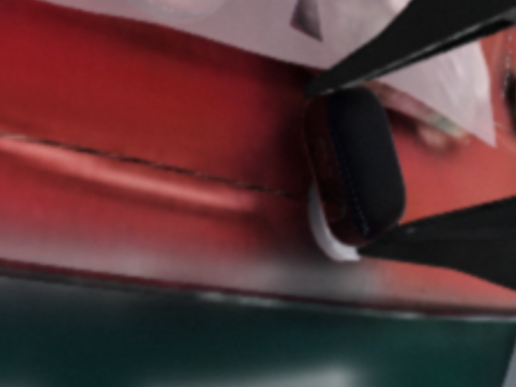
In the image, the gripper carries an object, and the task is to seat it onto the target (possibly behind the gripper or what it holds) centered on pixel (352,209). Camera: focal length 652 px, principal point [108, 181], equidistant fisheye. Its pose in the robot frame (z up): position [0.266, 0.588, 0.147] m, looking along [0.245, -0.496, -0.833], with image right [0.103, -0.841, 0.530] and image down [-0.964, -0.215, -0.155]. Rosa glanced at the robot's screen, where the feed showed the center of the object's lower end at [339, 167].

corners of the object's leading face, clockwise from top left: [289, 108], [347, 94], [380, 216], [328, 250]
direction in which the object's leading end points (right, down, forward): [-0.63, 0.18, 0.76]
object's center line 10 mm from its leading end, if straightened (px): [367, 160]
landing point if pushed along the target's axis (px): [329, 169]
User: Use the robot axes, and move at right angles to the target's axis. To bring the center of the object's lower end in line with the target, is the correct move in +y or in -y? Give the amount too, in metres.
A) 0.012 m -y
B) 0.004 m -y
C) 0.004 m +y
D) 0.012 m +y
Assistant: A
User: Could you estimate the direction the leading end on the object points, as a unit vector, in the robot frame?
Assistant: [-0.05, 0.12, -0.99]
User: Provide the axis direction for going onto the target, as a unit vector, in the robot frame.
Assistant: [0.00, 0.00, -1.00]
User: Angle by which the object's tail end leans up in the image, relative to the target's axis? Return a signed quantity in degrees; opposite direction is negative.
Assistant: 1
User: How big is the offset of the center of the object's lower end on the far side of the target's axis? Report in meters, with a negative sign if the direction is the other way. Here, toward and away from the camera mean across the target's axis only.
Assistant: -0.008
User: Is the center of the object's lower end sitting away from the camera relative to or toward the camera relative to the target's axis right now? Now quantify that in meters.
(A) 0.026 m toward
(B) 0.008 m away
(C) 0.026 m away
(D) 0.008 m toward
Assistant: D
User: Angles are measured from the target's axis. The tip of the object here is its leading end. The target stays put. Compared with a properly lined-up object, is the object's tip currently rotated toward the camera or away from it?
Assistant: The tip is rotated 7° toward the camera.
